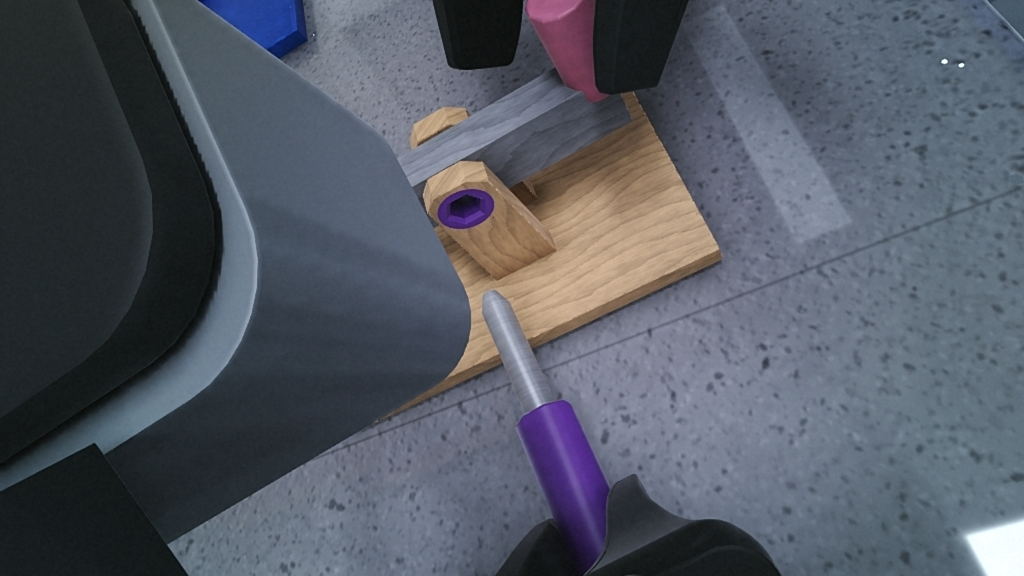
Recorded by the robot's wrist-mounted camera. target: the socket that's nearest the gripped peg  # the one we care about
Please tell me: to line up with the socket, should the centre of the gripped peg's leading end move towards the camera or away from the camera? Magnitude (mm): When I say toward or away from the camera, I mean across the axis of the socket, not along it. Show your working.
Leading end at (489, 293), socket at (466, 209)
Gap along the axis ≈ 30.6 mm
Pushed straight in, it lands at (465, 209)
Its miss has a component of 0.2 px away from the camera
Scale that way ≈ 2.24 px/mm
Offset = 0.2 / 2.24 = 0.1 mm
Answer: Towards, 0.1 mm
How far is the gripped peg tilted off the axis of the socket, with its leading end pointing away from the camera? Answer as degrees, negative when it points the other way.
-5
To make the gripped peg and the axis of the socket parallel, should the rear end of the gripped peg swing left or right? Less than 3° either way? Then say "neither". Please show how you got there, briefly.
Leading end at (489, 293)
50 mm back along its center line: (566, 466)
If it were straight, that would be at (540, 470)
The difference has a component of 26.4 px right
At about 4.33 px/mm, that's 26.4 / 4.33 = 6.1 mm
Its rear end leans asin(6.1 / 50) = 7° that way, so its leading end points left
Answer: Left
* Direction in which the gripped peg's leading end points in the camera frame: [-0.38, -0.81, 0.46]
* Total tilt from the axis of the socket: 9°
